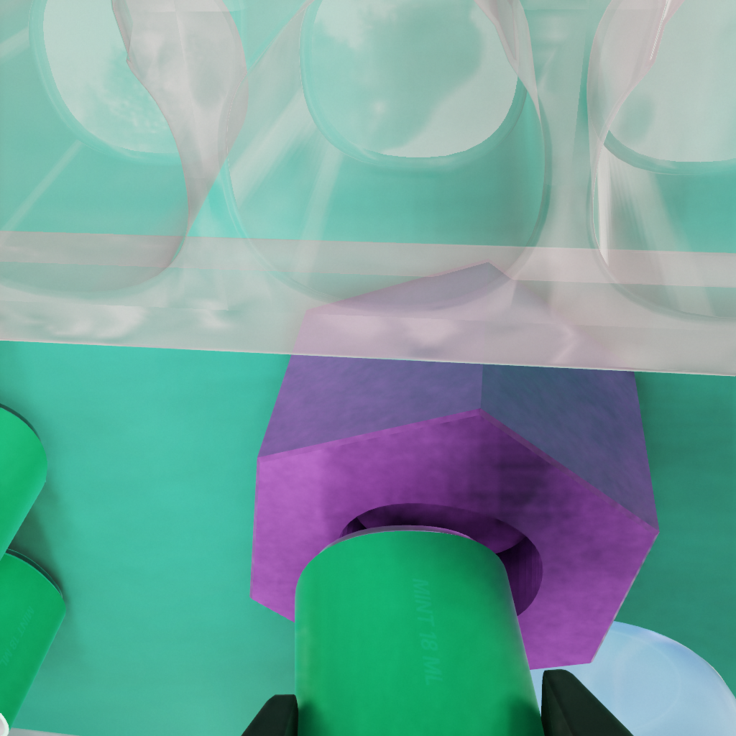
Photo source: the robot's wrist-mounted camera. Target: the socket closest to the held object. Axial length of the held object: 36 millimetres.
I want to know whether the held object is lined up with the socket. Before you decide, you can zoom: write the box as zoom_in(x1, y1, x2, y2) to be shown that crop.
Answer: zoom_in(170, 306, 600, 736)
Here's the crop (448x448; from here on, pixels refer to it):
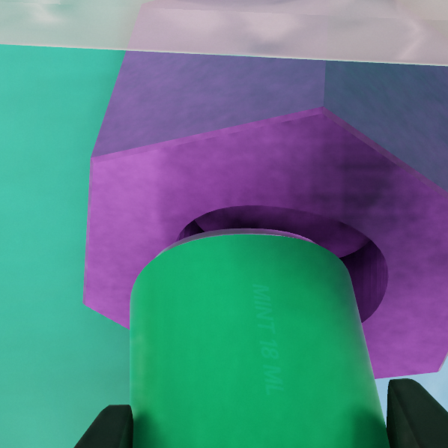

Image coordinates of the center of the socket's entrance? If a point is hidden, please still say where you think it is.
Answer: (277, 275)

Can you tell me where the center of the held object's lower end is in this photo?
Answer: (237, 277)

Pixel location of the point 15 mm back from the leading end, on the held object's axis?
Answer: (248, 370)

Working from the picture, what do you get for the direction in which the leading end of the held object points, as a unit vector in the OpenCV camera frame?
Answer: [-0.06, -0.62, 0.78]

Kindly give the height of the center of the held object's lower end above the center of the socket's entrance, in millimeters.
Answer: 3

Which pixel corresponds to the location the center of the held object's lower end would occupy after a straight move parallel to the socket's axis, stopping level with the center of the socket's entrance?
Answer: (240, 258)

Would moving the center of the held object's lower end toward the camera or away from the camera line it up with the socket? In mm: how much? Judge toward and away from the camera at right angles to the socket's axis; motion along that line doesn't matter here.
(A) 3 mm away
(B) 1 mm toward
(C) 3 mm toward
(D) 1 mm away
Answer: A

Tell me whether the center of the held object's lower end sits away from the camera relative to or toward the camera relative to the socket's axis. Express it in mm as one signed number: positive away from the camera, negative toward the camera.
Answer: -3

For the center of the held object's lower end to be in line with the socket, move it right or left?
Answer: right

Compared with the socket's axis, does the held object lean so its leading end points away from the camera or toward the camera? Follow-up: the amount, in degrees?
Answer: 1° away

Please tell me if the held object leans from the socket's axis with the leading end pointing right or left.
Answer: left

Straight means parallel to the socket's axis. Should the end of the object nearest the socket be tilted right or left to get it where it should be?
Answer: right
